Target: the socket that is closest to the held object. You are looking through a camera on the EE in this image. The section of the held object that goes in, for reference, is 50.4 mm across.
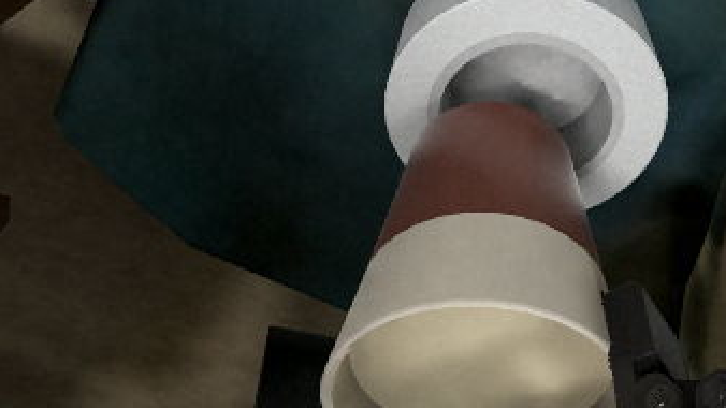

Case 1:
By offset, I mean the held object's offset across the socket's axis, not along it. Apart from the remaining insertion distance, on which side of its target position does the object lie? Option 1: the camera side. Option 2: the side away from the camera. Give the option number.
2
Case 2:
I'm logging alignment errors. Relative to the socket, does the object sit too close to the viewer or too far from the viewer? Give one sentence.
It sits too far from the viewer.
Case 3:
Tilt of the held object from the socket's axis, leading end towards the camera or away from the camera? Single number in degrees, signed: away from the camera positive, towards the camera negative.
0.7
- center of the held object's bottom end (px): [491, 160]
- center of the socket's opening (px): [525, 118]
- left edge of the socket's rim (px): [438, 117]
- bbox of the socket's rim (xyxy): [439, 43, 612, 184]
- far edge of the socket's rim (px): [523, 184]
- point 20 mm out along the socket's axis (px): [526, 162]
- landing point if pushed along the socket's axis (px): [491, 139]
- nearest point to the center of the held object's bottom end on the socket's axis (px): [526, 138]
